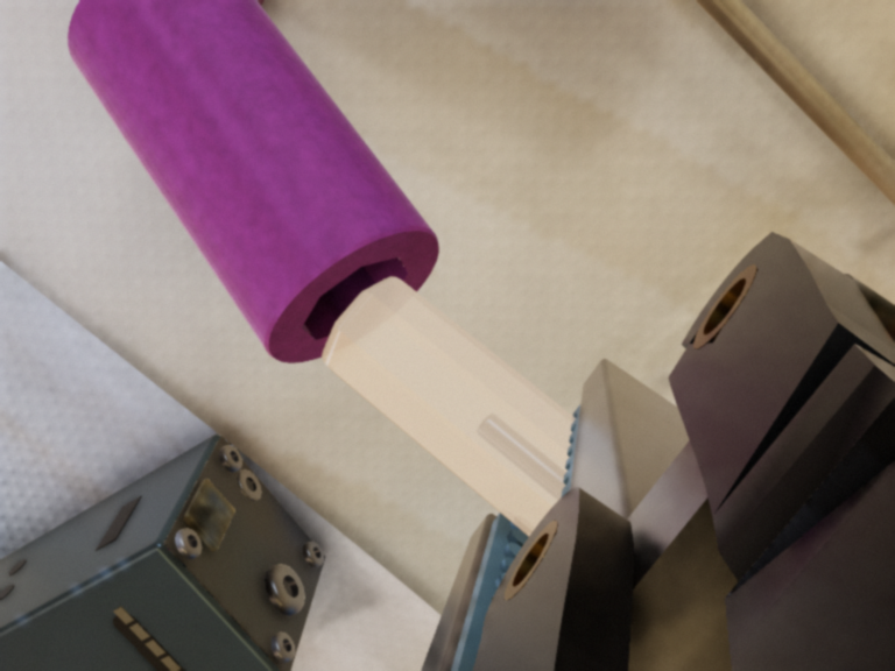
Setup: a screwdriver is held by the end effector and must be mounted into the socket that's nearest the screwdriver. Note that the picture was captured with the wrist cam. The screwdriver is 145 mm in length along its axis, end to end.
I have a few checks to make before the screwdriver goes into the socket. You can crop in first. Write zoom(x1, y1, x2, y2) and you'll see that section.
zoom(160, 100, 680, 620)
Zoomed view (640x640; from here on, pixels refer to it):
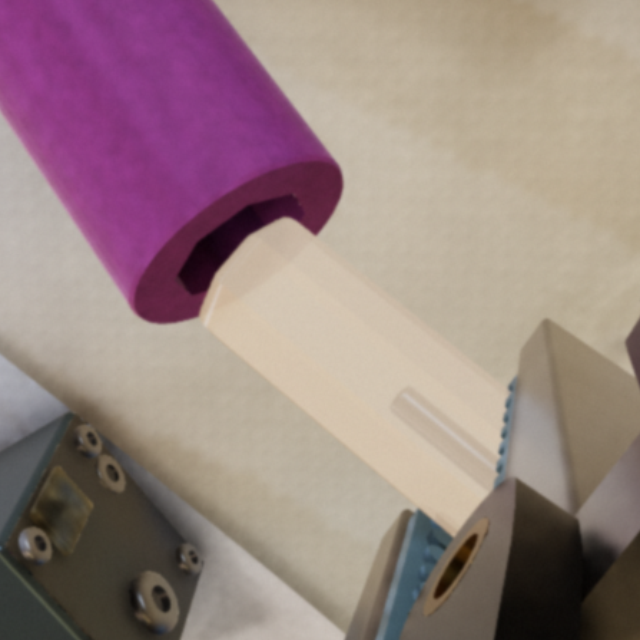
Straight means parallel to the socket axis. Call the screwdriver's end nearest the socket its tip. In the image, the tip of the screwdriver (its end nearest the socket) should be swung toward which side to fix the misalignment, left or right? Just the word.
right
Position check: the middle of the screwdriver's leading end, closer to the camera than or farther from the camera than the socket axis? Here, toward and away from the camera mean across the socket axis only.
closer
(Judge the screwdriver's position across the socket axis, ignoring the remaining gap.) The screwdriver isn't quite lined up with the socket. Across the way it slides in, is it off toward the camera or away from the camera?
toward
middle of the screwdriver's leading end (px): (242, 269)
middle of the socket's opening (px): (241, 245)
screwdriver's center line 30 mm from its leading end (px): (457, 445)
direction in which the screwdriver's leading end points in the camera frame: [-0.75, -0.60, 0.25]
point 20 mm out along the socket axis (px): (337, 379)
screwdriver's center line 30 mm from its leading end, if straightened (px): (402, 495)
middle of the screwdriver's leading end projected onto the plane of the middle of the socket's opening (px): (210, 223)
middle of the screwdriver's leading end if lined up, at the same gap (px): (272, 288)
